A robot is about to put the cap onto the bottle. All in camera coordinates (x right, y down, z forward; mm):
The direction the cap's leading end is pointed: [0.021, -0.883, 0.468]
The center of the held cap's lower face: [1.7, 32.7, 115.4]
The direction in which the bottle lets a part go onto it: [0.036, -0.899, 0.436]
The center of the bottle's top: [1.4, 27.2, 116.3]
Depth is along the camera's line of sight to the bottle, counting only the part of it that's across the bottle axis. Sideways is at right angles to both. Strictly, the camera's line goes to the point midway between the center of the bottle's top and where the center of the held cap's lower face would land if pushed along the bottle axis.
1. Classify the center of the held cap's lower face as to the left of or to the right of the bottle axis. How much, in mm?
0.4 mm right

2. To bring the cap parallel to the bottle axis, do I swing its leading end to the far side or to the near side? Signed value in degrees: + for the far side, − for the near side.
-2.0

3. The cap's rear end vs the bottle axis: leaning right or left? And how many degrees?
0.9° right

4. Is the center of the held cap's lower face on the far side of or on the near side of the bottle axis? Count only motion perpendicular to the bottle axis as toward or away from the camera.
far side
